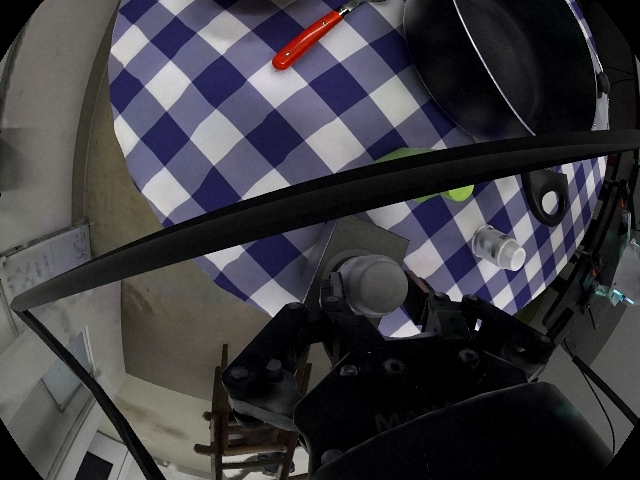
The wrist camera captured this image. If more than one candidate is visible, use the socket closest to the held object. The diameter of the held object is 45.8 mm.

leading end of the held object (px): (362, 284)
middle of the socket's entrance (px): (356, 283)
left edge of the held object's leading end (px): (334, 284)
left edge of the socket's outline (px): (328, 283)
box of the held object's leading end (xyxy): [334, 256, 389, 312]
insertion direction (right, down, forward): [-0.10, 0.13, 0.99]

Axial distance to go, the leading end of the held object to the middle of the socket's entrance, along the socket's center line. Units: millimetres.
Hard to tell when looking along the axis: about 5 to 27 mm. A look from the side would help.
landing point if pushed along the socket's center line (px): (358, 283)
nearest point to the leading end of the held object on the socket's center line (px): (359, 283)

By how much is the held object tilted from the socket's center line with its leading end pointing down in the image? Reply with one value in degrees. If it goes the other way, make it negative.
1

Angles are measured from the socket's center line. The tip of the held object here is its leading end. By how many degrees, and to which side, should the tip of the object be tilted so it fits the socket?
5° to the left

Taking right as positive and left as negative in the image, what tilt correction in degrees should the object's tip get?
-5°
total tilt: 5 deg
